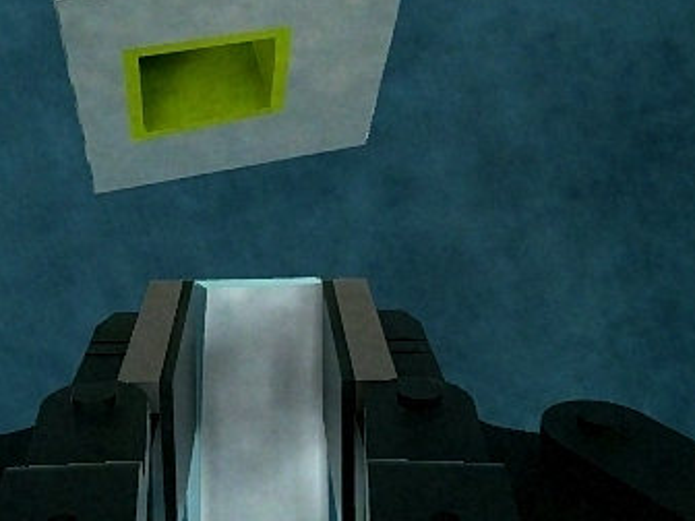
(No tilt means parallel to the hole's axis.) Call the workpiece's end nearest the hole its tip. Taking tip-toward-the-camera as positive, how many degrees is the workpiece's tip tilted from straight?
20 degrees
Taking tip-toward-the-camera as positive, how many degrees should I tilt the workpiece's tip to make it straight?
-20 degrees
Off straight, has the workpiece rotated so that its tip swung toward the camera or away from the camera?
Toward the camera
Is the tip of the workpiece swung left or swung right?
It's swung right.
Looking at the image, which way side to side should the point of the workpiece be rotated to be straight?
Left
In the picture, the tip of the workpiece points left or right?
right
